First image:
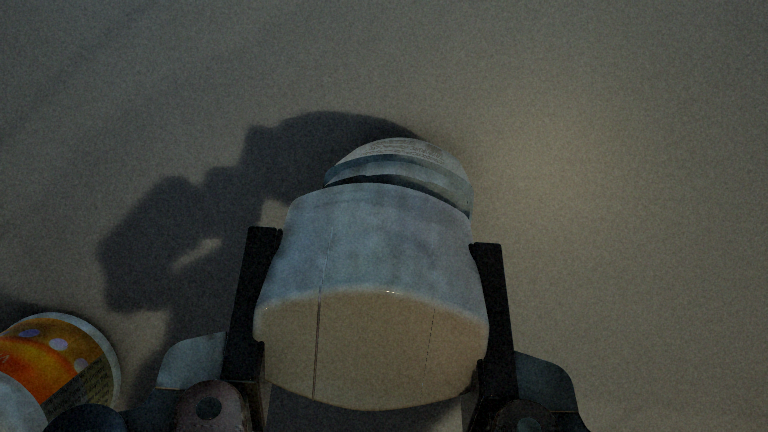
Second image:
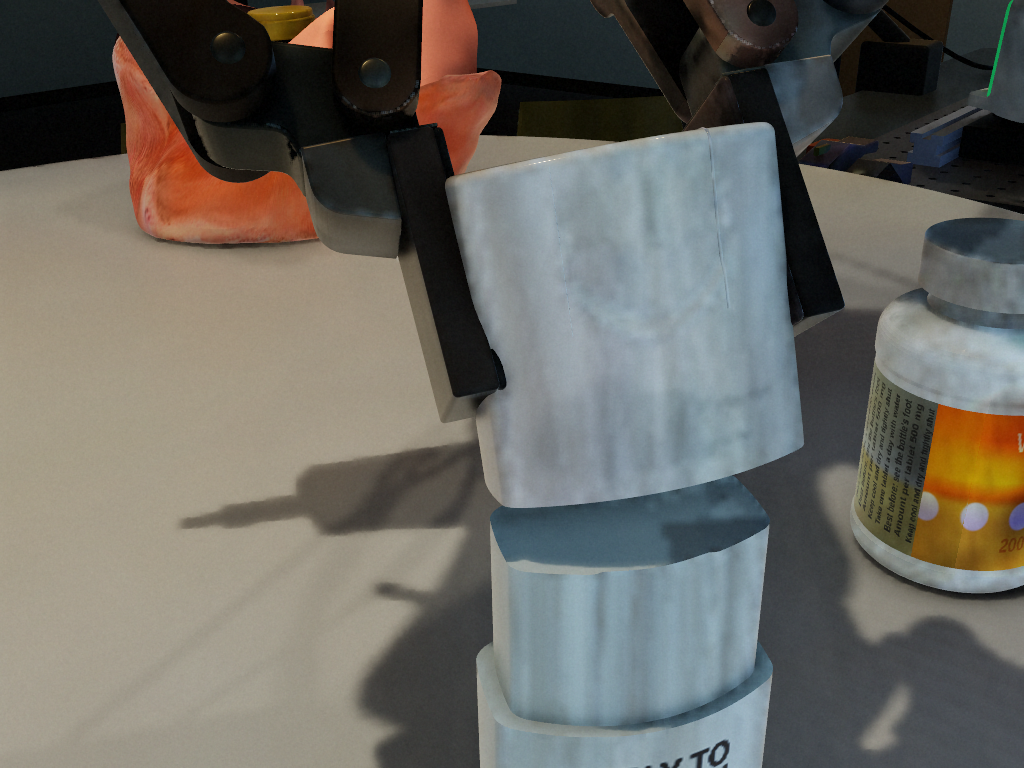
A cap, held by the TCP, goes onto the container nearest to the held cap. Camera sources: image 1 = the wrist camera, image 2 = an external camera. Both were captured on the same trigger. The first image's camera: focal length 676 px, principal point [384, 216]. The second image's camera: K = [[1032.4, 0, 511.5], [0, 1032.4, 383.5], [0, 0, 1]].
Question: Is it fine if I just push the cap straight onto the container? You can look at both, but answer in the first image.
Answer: Not yet. Swing the cap's back end 3 degrees to the left and 16 degrees toward the top of the picture, pivoting on its leading end. Shift the cap 0.32 cm to the right and 0.26 cm toward the top of the picture. Then guide it straight on.
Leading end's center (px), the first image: [377, 238]
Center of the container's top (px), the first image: [391, 223]
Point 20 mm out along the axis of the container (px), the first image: [387, 240]
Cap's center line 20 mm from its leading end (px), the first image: [376, 281]
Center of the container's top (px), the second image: [628, 515]
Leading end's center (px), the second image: [641, 463]
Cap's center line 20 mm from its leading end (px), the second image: [622, 328]
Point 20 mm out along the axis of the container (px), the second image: [632, 392]
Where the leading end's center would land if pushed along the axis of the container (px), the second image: [640, 502]
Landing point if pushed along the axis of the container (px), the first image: [379, 232]
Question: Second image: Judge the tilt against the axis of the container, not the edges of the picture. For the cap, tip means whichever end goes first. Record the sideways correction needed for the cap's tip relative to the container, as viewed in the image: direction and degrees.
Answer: Left, 10°
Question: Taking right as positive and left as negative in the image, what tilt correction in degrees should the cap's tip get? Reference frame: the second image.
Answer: -10°
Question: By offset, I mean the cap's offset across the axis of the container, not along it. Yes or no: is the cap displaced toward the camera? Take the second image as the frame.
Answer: No
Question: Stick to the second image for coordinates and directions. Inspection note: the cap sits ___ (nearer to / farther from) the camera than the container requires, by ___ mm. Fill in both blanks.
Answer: Farther from, 3.7 mm
